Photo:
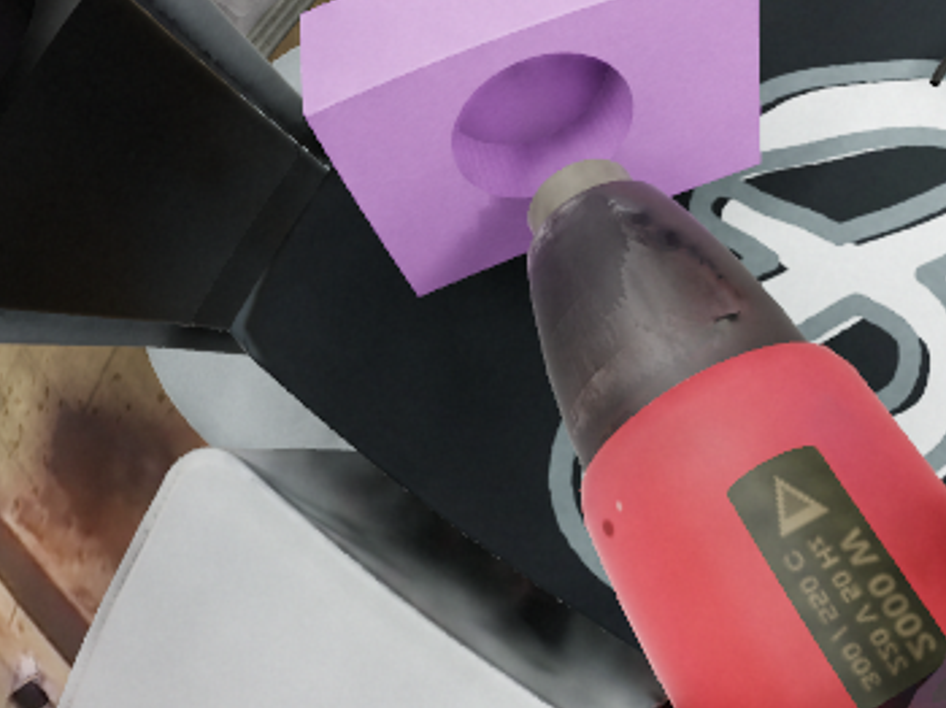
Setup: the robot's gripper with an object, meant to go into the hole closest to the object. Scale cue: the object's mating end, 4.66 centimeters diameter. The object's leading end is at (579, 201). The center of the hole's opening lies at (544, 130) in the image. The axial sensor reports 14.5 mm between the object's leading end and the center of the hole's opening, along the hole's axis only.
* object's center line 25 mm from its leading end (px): (613, 263)
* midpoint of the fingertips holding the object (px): (829, 600)
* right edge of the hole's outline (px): (632, 94)
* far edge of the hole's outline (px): (567, 187)
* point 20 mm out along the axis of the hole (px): (563, 179)

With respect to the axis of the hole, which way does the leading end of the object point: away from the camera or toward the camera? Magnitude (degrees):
1° away

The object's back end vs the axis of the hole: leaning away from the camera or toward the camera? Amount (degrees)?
1° toward

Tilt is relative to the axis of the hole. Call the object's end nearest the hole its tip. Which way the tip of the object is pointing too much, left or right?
It points too much to the left.

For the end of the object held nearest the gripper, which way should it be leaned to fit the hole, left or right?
left

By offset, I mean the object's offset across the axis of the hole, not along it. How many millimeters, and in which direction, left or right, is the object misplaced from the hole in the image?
1.9 mm, right

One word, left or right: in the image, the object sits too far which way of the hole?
right

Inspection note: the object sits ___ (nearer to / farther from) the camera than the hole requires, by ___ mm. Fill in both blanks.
Farther from, 17.3 mm
